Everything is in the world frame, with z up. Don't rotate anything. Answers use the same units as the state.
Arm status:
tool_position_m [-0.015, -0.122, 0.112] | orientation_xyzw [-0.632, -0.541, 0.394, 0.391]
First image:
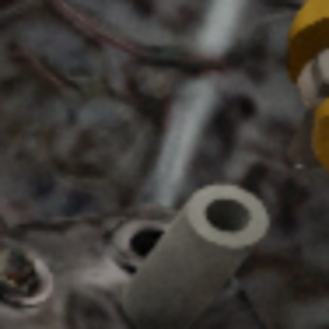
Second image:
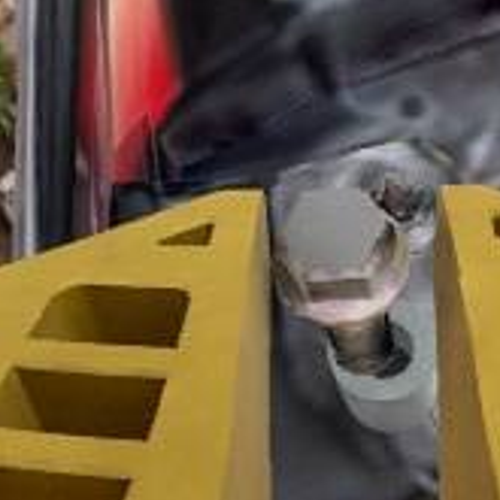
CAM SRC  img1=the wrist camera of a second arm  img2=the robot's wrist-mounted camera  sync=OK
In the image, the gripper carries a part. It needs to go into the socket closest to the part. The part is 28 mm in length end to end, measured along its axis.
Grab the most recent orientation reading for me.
[-0.632, -0.541, 0.394, 0.391]

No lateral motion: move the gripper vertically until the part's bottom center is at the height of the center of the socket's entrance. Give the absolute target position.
[-0.015, -0.122, 0.092]

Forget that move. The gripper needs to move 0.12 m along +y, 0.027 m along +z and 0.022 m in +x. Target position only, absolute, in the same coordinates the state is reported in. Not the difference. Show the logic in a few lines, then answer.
Now at [-0.015, -0.122, 0.112]
Move by [0.022, 0.120, 0.027]
x: -0.015 + 0.022 = 0.007
y: -0.122 + 0.120 = -0.002
z: 0.112 + 0.027 = 0.139
So: [0.007, -0.002, 0.139]
